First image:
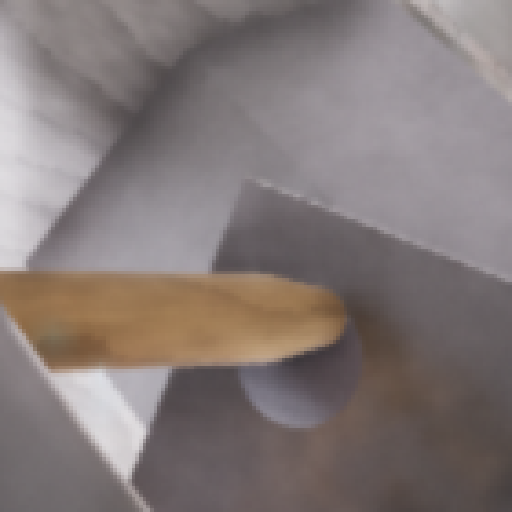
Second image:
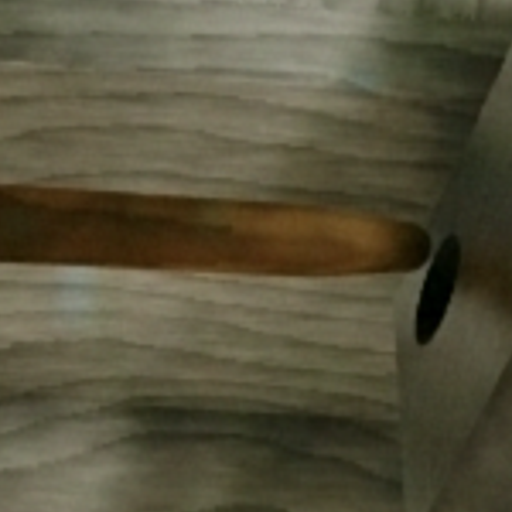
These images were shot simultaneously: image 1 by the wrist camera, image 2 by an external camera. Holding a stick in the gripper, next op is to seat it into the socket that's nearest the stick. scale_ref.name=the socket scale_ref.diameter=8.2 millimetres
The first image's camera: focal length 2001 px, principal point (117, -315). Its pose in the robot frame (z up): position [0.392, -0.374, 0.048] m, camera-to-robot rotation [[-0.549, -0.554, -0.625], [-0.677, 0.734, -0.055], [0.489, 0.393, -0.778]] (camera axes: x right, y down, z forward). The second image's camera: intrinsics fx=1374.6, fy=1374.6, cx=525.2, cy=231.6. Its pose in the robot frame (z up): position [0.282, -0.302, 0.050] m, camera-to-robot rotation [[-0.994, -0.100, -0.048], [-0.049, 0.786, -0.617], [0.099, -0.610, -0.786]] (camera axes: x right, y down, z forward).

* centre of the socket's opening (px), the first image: (299, 358)
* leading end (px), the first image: (330, 316)
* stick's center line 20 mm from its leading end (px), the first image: (158, 319)
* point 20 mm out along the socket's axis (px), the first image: (195, 317)
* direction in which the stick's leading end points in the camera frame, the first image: [0.55, 0.24, 0.80]
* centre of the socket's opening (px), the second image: (437, 288)
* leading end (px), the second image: (430, 248)
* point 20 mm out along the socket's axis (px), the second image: (151, 202)
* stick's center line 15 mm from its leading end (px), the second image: (216, 235)
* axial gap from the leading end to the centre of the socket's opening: 0.8 mm
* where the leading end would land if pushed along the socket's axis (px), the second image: (441, 251)
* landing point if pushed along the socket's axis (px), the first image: (334, 318)

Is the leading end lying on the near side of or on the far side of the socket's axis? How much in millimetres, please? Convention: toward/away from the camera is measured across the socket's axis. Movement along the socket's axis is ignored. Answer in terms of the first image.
near side, 1.2 mm

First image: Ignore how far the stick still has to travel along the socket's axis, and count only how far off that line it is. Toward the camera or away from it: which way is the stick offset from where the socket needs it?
Toward

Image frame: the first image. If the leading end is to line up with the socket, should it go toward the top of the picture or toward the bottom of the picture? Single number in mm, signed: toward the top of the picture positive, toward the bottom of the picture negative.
-3.0

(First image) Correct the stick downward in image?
Yes

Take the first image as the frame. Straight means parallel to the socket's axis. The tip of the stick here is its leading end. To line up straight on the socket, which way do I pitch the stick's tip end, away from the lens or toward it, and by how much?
Away from the lens, 9°

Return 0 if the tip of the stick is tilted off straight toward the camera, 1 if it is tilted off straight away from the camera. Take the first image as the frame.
0

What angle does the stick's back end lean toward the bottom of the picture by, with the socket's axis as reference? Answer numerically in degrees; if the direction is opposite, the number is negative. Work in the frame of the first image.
11

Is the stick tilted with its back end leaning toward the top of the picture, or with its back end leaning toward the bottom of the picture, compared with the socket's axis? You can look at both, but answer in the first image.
down
